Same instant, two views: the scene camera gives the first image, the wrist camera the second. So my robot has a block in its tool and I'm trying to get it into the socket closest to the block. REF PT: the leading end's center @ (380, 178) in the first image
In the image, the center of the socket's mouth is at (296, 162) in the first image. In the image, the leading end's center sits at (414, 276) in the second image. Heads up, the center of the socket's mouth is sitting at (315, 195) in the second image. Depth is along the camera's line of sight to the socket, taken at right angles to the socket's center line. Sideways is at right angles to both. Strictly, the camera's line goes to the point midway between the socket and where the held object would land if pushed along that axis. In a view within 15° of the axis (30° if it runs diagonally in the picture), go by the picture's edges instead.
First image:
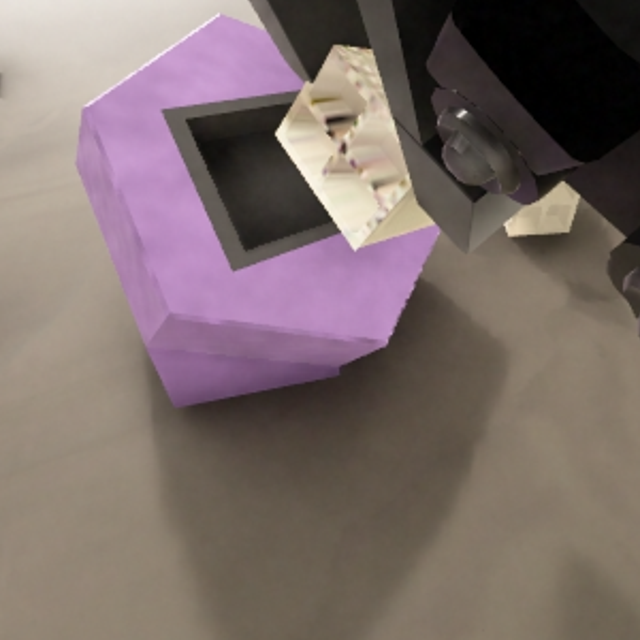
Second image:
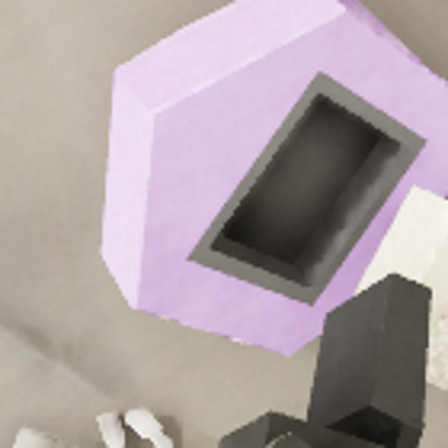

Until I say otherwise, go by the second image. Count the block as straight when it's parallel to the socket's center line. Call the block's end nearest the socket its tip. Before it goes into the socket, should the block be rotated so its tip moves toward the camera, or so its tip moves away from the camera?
It should be rotated so its tip moves toward the camera.

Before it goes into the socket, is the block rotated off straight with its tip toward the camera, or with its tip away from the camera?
It's rotated with its tip away from the camera.

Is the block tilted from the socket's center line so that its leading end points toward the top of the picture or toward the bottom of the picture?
Down

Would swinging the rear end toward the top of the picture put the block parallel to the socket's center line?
No

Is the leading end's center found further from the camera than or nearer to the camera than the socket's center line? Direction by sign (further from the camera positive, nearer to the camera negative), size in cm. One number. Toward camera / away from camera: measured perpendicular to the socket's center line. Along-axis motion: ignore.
+1.19

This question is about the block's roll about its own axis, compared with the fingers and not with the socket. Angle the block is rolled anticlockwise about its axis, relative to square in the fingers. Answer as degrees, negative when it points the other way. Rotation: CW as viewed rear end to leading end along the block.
-1

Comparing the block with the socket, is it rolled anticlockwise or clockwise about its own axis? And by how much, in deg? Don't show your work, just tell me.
0 degrees

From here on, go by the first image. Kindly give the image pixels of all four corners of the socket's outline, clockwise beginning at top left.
(184, 119), (335, 95), (393, 200), (244, 251)

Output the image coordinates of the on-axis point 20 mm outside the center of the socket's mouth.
(354, 86)

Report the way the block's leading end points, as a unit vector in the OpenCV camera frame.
[-0.50, 0.64, 0.58]

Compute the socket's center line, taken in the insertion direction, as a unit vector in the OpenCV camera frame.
[-0.46, 0.46, 0.76]

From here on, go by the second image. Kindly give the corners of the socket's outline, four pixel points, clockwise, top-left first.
(318, 91), (410, 149), (313, 289), (208, 248)

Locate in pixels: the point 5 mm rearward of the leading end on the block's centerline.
(431, 285)

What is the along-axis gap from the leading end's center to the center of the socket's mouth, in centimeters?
1.68 cm

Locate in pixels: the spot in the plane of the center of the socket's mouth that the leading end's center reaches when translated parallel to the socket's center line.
(362, 225)

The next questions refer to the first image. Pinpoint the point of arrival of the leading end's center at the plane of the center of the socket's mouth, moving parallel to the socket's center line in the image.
(324, 230)
